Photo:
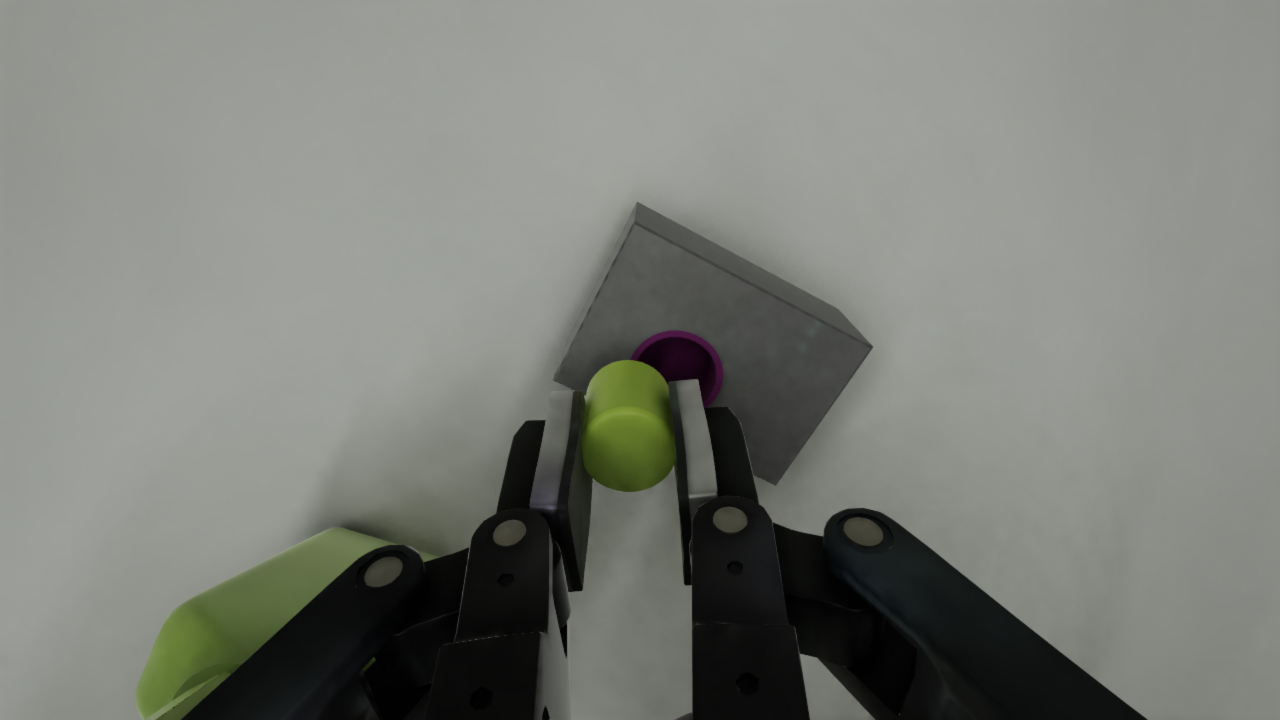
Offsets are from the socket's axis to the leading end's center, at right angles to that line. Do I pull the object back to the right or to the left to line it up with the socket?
right
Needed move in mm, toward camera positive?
-2.8 mm
